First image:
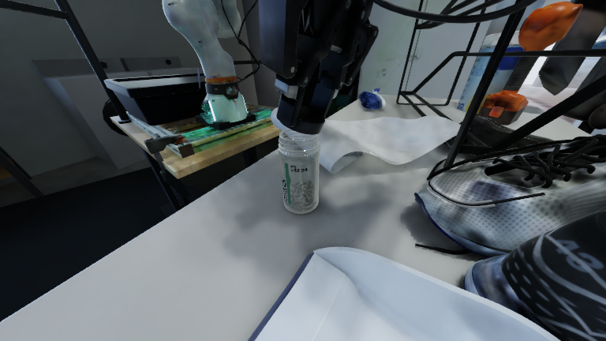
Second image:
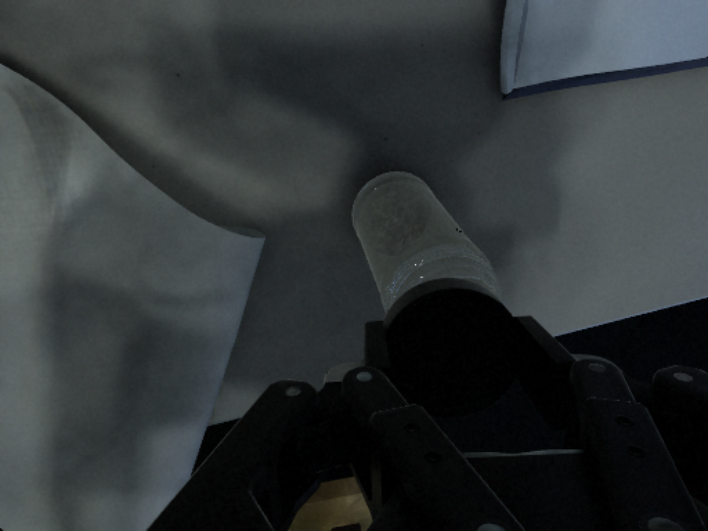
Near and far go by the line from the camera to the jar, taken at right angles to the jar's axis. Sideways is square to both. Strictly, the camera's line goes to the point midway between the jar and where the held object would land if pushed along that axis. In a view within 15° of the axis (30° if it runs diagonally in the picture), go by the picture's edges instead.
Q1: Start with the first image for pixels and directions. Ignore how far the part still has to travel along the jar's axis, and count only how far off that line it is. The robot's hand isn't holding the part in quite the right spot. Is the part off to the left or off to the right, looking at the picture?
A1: It's off to the right.
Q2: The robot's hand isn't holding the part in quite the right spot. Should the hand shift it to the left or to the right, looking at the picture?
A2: It should shift it to the left.
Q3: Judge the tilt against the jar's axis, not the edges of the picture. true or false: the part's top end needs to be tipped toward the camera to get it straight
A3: false
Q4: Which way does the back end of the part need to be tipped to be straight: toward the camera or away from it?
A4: The back end needs to be tipped away from the camera.
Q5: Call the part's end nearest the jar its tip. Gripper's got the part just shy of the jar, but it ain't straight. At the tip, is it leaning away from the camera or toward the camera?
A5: Away
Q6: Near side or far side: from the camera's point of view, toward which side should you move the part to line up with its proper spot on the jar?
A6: Near side
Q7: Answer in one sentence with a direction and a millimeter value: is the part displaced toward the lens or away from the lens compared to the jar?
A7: It is displaced 7 mm away from the lens.
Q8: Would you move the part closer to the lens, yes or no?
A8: Yes
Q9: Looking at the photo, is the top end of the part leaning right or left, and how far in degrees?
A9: Right, 19°
